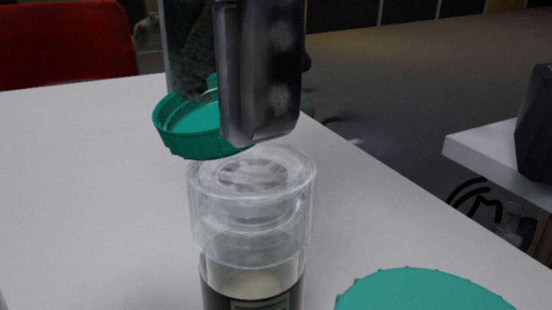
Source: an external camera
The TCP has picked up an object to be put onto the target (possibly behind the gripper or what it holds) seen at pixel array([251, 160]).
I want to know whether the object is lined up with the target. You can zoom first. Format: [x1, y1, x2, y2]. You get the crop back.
[70, 0, 380, 310]
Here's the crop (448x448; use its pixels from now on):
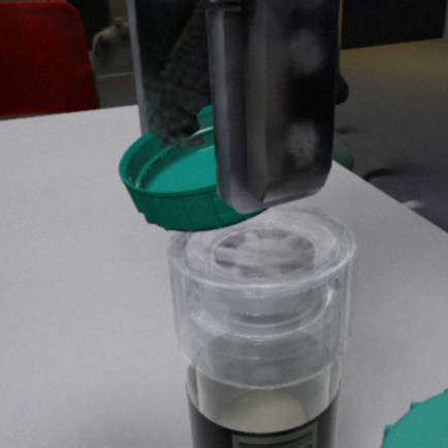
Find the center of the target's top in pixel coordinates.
(262, 232)
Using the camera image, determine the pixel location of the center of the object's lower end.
(222, 185)
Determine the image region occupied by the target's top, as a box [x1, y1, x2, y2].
[186, 200, 338, 273]
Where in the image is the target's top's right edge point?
(338, 230)
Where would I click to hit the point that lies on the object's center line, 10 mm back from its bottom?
(209, 148)
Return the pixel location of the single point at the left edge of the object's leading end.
(140, 203)
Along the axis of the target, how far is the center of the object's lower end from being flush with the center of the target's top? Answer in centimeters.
1.3 cm
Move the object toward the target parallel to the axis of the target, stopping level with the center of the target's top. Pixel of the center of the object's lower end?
(224, 233)
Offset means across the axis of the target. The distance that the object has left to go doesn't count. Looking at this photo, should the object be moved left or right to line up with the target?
It should be moved right.
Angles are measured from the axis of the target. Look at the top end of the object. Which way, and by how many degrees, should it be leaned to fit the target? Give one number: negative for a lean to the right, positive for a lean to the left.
-13°
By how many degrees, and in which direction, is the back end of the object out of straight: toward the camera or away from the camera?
7°, toward the camera
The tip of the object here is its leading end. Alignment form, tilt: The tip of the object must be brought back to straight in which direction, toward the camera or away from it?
The tip must be brought back 7° toward the camera.
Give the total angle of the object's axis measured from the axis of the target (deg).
15
